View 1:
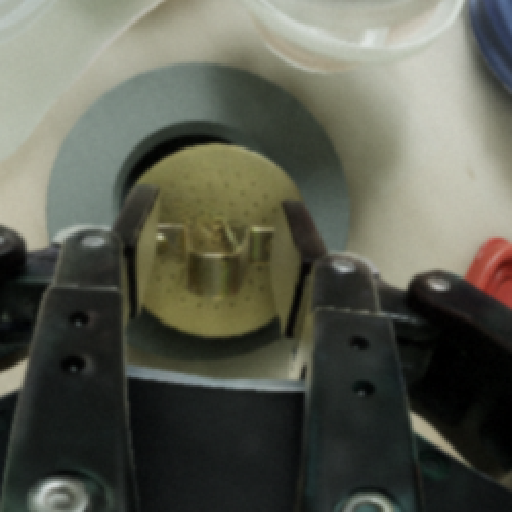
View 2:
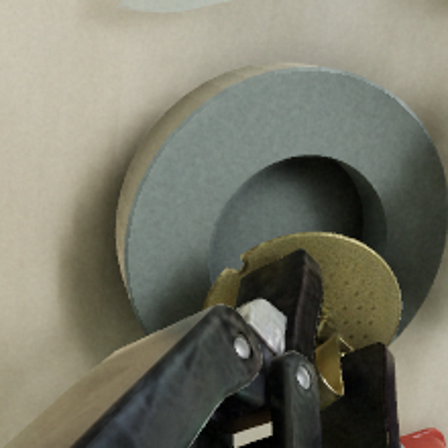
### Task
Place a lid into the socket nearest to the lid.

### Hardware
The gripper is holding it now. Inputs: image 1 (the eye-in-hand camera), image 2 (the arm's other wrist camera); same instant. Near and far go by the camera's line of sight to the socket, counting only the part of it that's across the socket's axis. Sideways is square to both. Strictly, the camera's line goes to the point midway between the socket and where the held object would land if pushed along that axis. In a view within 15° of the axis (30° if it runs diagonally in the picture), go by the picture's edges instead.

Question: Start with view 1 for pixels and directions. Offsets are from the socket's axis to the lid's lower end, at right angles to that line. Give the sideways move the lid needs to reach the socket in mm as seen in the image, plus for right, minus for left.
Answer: -4.9 mm
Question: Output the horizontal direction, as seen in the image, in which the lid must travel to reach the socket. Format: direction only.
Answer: left
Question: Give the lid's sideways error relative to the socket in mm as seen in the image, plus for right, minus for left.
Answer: +4.9 mm
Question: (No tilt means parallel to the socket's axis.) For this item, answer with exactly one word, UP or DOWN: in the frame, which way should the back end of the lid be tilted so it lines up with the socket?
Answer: UP
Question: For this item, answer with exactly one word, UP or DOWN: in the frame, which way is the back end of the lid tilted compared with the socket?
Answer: DOWN
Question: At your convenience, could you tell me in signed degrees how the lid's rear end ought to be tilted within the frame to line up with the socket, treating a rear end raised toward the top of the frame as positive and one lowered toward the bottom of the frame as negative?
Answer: +13.8°
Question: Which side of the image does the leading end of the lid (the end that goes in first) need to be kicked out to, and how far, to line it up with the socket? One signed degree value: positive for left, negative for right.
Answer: 2.0°
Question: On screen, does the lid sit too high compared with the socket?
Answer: No
